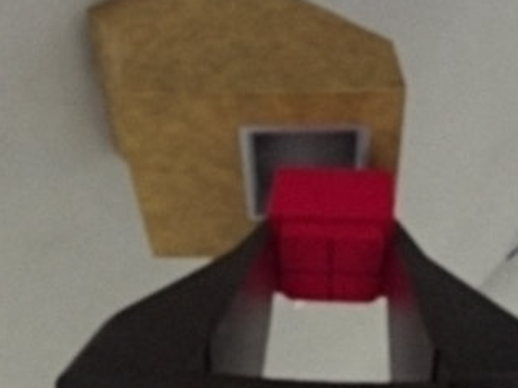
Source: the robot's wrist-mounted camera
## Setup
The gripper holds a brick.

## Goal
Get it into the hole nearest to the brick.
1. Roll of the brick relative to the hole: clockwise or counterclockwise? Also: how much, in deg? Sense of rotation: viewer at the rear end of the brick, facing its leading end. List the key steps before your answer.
Across its leading end, its midline runs from (279, 209) to (389, 212)
Matched to the hole, that would run from (279, 209) to (389, 212)
So it's rolled about 0°
Answer: 0°

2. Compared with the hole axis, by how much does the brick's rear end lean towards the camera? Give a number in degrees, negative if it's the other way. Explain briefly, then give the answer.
Leading end at (334, 211)
20 mm back along its center line: (331, 261)
If it were straight, that would be at (338, 263)
The difference has a component of 1.8 px towards the camera
At about 2.43 px/mm, that's 1.8 / 2.43 = 0.7 mm
Its rear end leans asin(0.7 / 20) = 2° that way, so its leading end points away from the camera
Answer: 2

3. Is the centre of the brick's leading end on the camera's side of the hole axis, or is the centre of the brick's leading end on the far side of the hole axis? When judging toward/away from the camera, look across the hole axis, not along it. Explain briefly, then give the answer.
Leading end at (334, 211), hole at (305, 175)
Gap along the axis ≈ 9.5 mm
Pushed straight in, it lands at (332, 189)
Its miss has a component of 15.3 px away from the camera
Scale that way ≈ 2.49 px/mm
Offset = 15.3 / 2.49 = 6.1 mm
Answer: far side

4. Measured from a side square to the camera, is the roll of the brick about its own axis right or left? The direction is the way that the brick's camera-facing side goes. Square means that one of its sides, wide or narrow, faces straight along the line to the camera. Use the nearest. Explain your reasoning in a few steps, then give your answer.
Across its leading end, its midline runs from (279, 209) to (389, 212)
Square to the camera, that would run from (279, 207) to (389, 214)
So it's rolled about 2° left
Answer: left

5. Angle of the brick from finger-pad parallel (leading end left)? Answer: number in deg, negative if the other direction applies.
-1

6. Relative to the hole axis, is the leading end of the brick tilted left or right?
right

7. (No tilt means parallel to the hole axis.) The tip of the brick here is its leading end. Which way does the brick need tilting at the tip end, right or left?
Left

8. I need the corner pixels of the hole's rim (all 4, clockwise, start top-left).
(246, 132), (362, 129), (358, 213), (254, 215)

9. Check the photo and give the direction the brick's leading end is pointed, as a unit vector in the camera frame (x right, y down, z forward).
[0.06, -0.48, 0.88]

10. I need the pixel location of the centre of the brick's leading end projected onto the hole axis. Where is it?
(306, 197)
